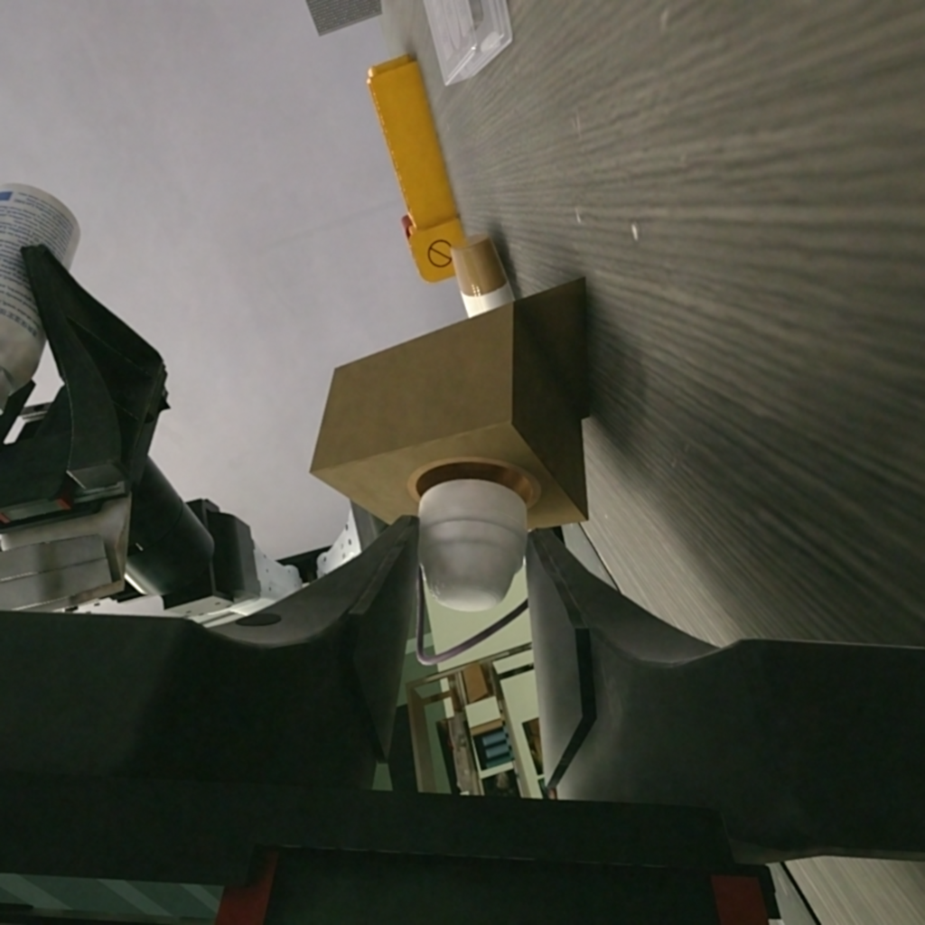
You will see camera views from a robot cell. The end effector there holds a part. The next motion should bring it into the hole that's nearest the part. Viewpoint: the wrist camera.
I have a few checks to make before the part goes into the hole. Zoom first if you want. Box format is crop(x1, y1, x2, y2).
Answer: crop(370, 440, 600, 670)
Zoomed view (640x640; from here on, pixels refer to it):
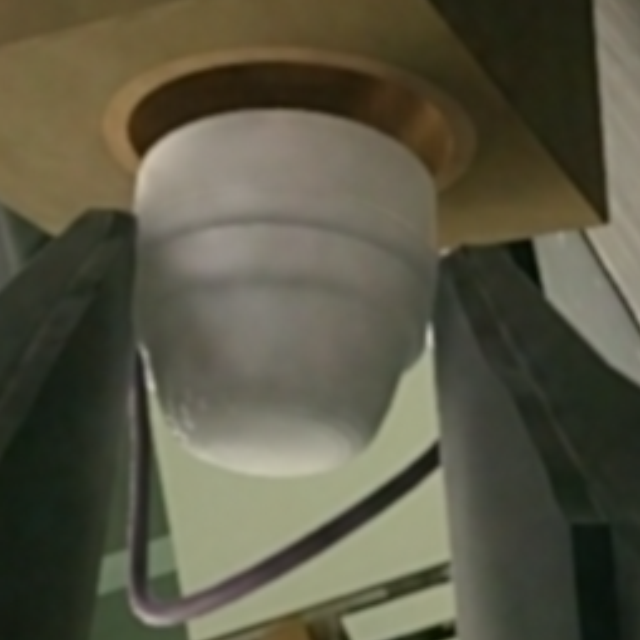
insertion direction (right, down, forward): [0.06, -0.86, 0.51]
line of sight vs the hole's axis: 63°
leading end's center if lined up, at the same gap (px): (286, 180)
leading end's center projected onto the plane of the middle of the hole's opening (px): (288, 157)
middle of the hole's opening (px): (288, 143)
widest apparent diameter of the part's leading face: 297 px
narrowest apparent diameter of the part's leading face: 157 px
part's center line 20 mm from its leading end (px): (276, 354)
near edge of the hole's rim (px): (293, 60)
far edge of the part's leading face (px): (282, 265)
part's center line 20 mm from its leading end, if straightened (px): (277, 363)
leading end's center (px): (286, 193)
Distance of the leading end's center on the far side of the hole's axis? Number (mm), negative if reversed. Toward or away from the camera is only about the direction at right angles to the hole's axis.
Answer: 3
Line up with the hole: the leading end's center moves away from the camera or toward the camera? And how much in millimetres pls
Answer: 3 mm toward
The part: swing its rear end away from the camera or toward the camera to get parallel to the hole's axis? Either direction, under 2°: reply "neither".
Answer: away
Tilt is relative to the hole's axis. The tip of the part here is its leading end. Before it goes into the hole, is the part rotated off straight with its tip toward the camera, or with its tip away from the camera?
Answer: It's rotated with its tip away from the camera.
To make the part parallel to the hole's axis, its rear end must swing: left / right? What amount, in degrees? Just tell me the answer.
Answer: 0°
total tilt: 7°
